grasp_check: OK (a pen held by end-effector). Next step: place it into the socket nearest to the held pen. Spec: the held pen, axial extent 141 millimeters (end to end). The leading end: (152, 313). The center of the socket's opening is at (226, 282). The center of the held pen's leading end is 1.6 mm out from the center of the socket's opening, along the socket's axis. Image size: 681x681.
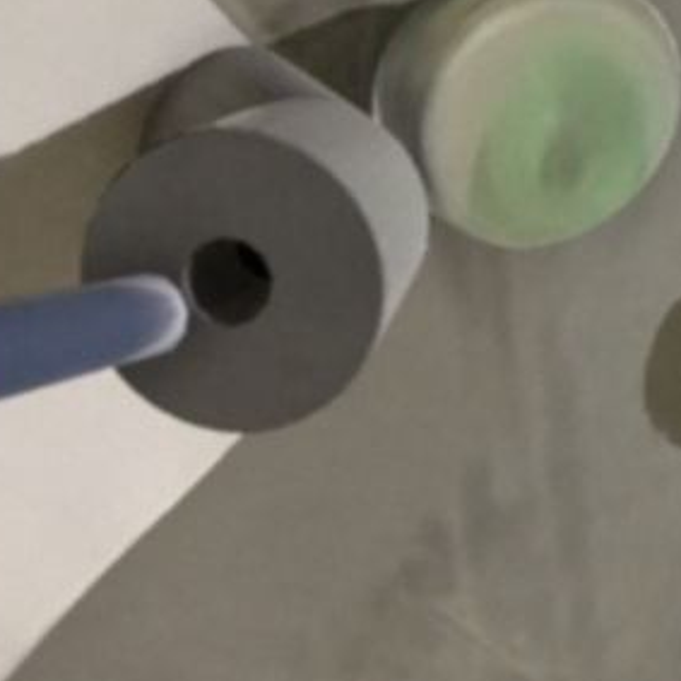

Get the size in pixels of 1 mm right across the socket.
9.3
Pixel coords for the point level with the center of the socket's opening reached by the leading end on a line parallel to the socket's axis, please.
(156, 310)
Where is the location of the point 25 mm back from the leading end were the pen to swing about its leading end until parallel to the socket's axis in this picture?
(86, 364)
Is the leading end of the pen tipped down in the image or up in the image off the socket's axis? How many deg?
Down, 5°
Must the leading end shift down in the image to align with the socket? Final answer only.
No
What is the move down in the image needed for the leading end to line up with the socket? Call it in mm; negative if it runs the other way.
-3.7
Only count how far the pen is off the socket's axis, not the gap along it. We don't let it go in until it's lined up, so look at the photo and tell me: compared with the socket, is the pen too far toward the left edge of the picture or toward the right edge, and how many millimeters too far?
Toward the left edge, 7.7 mm
